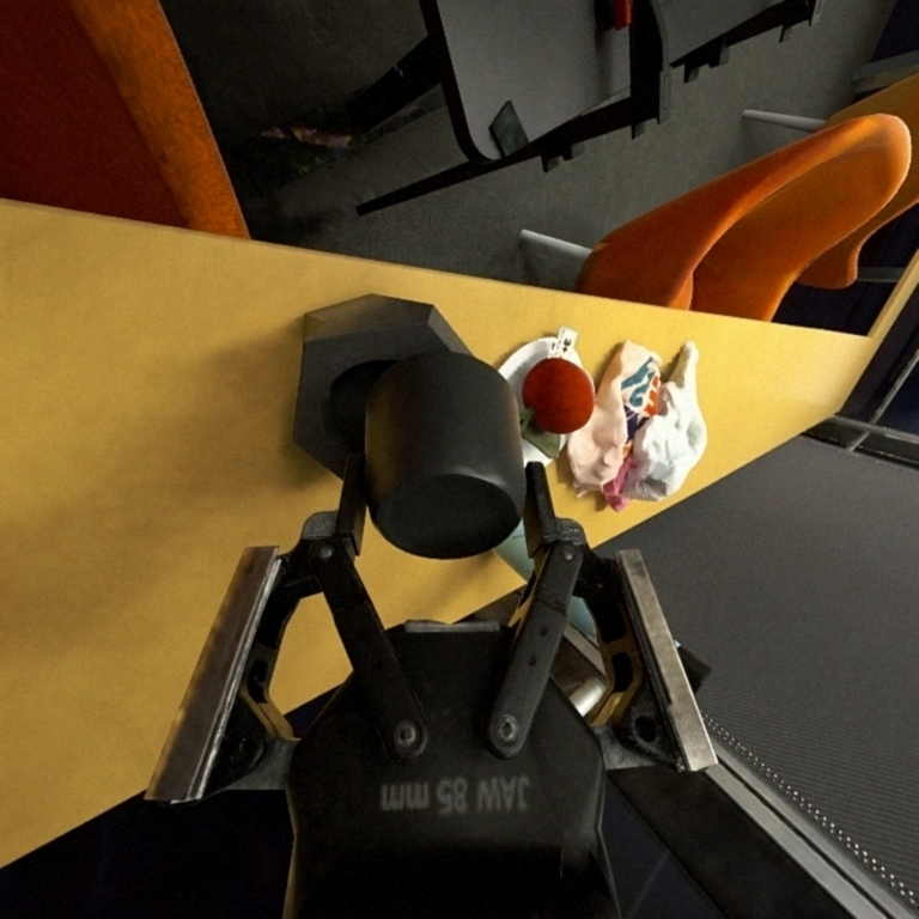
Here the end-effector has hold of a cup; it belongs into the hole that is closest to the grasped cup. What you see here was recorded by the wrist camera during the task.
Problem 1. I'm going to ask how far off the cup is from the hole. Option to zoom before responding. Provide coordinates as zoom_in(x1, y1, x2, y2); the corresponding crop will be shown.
zoom_in(230, 180, 680, 630)
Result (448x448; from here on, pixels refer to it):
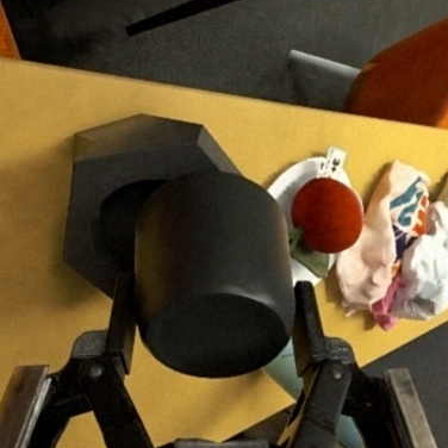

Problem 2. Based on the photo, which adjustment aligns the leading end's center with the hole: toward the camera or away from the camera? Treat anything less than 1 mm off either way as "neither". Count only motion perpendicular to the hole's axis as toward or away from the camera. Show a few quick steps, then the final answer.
Leading end at (212, 239), hole at (164, 247)
Gap along the axis ≈ 8.2 mm
Pushed straight in, it lands at (213, 232)
Its miss has a component of 25.4 px toward the camera
Scale that way ≈ 1.52 px/mm
Offset = 25.4 / 1.52 = 16.7 mm
=> Away

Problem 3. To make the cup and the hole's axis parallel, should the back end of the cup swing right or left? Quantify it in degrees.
Left, 5 degrees

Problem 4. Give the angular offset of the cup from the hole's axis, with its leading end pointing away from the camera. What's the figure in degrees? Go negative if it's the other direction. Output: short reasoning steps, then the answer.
Leading end at (212, 239)
50 mm back along its center line: (214, 306)
If it were straight, that would be at (207, 296)
The difference has a component of 8.9 px away from the camera
At about 1.81 px/mm, that's 8.9 / 1.81 = 4.9 mm
Its back end leans asin(4.9 / 50) = 6° that way, so its leading end points toward the camera
=> -6

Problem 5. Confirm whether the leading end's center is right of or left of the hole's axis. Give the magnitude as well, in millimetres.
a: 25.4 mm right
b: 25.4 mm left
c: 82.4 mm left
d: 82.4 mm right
a
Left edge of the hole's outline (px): (91, 231)
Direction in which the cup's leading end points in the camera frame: [-0.05, -0.67, 0.74]
